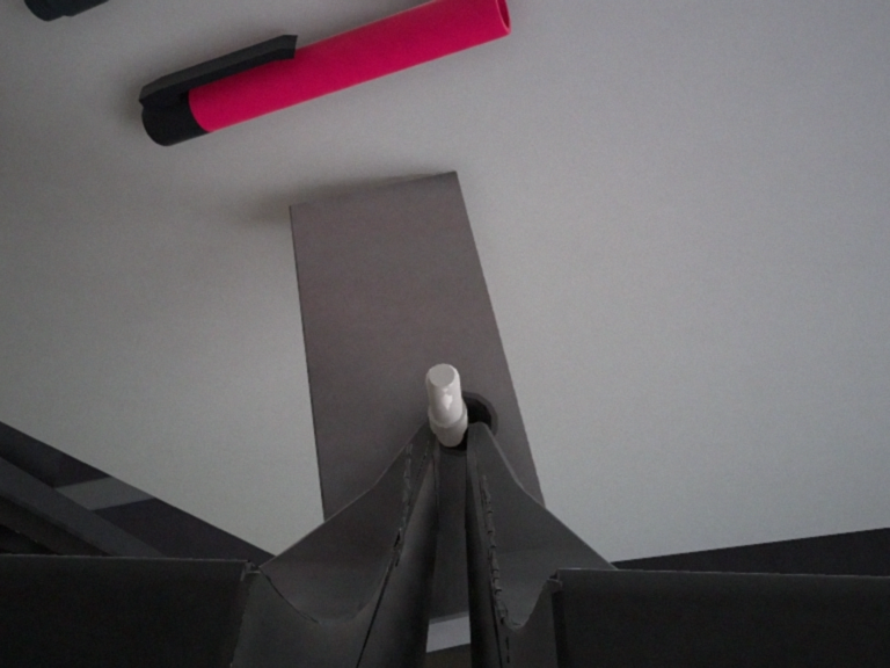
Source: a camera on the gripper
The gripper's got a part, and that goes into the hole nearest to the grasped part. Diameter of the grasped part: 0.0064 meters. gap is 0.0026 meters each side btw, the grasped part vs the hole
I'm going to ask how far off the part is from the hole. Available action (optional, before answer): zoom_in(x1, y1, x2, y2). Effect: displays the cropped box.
zoom_in(300, 330, 590, 620)
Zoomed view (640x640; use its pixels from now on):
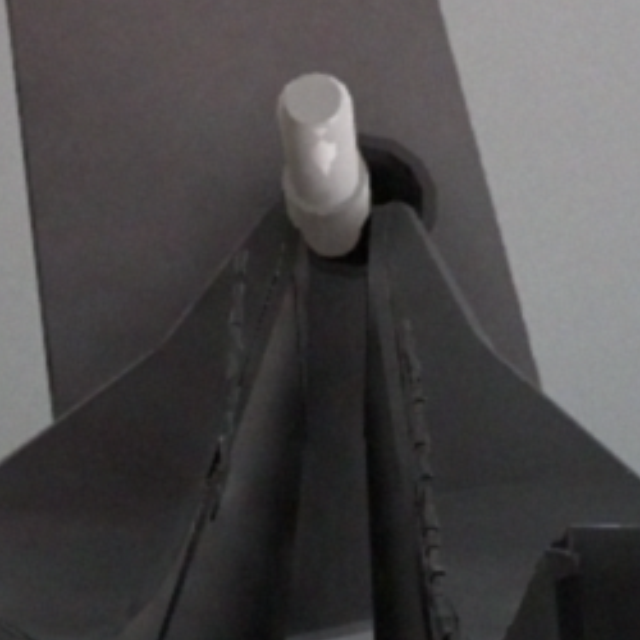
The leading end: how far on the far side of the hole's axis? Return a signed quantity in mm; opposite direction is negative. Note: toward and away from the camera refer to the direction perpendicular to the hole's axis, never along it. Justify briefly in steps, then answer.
Leading end at (332, 231), hole at (358, 204)
Gap along the axis ≈ 13.0 mm
Pushed straight in, it lands at (346, 297)
Its miss has a component of 89.2 px to the near side
Scale that way ≈ 10.56 px/mm
Offset = 89.2 / 10.56 = 8.4 mm
Answer: -8.4
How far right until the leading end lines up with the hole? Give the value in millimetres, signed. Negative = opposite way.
2.5
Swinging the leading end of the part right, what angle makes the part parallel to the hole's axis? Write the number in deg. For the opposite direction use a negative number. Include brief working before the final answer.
Leading end at (332, 231)
20 mm back along its center line: (315, 112)
If it were straight, that would be at (306, 107)
The difference has a component of 7.8 px right
At about 14.28 px/mm, that's 7.8 / 14.28 = 0.5 mm
Its rear end leans asin(0.5 / 20) = 1° that way, so its leading end points left
Answer: 1
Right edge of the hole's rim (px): (423, 191)
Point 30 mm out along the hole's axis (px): (325, 23)
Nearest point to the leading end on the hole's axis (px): (345, 133)
